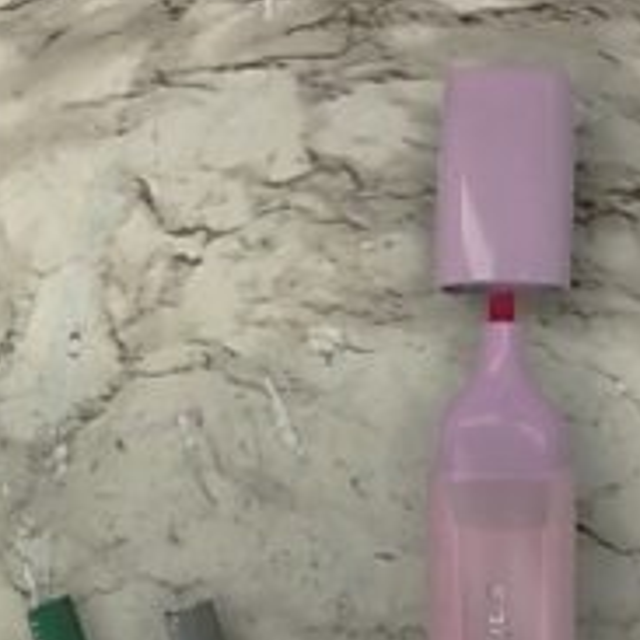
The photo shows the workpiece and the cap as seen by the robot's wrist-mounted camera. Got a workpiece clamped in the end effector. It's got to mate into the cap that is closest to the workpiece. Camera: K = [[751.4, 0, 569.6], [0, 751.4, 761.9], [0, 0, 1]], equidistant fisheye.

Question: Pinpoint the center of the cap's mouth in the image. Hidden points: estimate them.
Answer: (502, 288)

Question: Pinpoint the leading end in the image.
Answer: (502, 290)

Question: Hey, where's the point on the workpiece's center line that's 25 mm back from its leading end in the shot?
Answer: (500, 436)

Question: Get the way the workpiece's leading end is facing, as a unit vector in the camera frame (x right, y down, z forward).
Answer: [0.02, -0.88, -0.47]

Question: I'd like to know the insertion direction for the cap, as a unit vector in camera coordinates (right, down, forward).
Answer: [0.03, -0.89, -0.46]

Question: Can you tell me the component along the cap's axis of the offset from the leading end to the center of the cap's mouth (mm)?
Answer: 2.5

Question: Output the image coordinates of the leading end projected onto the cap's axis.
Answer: (502, 301)

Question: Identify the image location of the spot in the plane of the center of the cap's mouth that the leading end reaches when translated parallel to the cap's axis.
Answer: (502, 276)

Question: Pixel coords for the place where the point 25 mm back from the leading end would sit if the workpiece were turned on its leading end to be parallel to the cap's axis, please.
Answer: (499, 436)

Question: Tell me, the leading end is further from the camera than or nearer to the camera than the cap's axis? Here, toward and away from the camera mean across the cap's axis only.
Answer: Nearer
